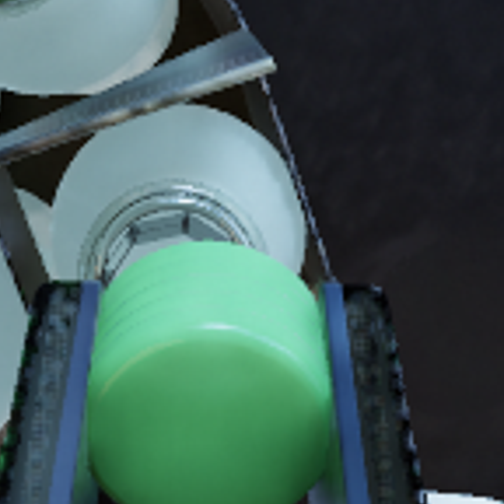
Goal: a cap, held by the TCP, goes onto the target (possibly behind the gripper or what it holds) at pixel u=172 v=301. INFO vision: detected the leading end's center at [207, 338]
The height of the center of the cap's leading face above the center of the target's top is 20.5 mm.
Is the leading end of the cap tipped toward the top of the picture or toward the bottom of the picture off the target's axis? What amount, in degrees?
up, 20°
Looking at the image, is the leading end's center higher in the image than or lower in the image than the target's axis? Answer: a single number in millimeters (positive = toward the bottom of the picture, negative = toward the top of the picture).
0.2
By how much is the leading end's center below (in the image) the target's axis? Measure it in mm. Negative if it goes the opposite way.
0.2
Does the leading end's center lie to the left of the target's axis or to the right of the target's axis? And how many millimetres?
right, 4.3 mm
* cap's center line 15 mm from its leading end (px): [207, 422]
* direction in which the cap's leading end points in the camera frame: [-0.02, -0.48, 0.88]
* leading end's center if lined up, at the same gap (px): [168, 336]
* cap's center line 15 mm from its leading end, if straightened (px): [209, 373]
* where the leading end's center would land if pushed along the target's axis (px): [205, 303]
